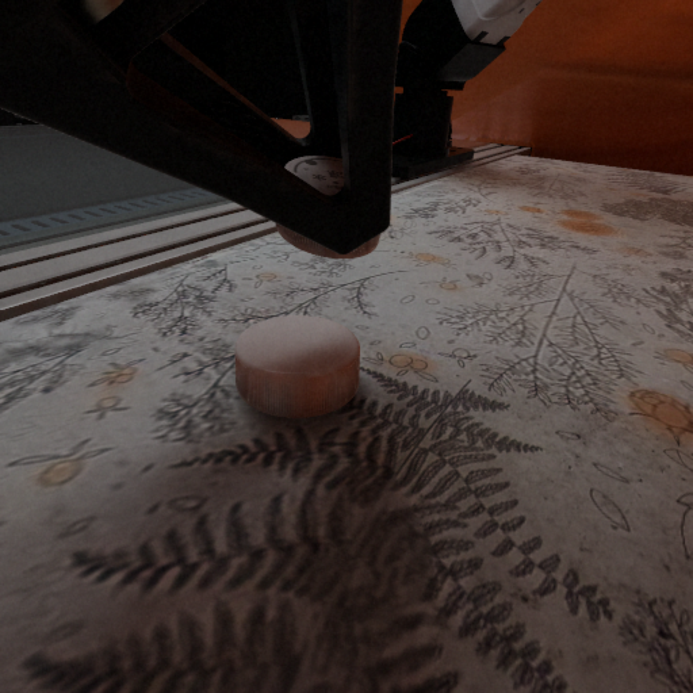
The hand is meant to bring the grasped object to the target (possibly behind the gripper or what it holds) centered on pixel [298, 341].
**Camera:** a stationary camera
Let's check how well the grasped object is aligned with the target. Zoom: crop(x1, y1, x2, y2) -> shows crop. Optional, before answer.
crop(230, 130, 530, 430)
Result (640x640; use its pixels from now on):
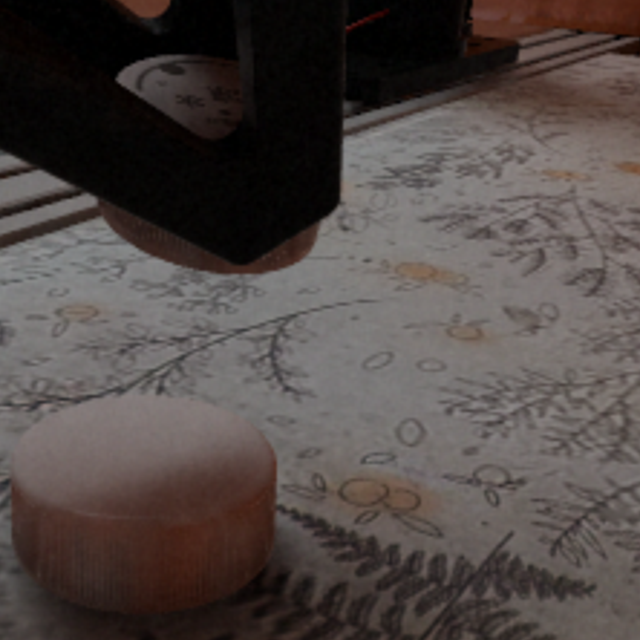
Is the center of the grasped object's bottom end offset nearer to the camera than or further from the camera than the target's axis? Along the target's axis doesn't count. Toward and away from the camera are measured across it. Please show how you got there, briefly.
Bottom at [208, 213], target at [144, 449]
Gap along the axis ≈ 33.9 mm
Pushed straight on, it lands at [201, 440]
Its miss has a component of 10.6 px further from the camera
Scale that way ≈ 3.34 px/mm
Offset = 10.6 / 3.34 = 3.2 mm
Answer: Further
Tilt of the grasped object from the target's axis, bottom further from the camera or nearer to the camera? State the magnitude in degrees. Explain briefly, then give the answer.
If it were straight, the grasped object would be seen about 74° from end-on
It's seen about 62° from end-on
Its top leans 74 - 62 = 12° nearer to the camera, so its bottom points further from the camera
Answer: Further, 12°
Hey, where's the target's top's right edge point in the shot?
[276, 451]
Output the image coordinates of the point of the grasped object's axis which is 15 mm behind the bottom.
[229, 102]
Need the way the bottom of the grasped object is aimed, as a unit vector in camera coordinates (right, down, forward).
[-0.20, 0.72, 0.66]
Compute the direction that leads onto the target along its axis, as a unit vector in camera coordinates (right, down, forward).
[-0.05, 0.86, 0.50]
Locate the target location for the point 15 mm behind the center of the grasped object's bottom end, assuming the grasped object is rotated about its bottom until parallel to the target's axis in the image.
[211, 92]
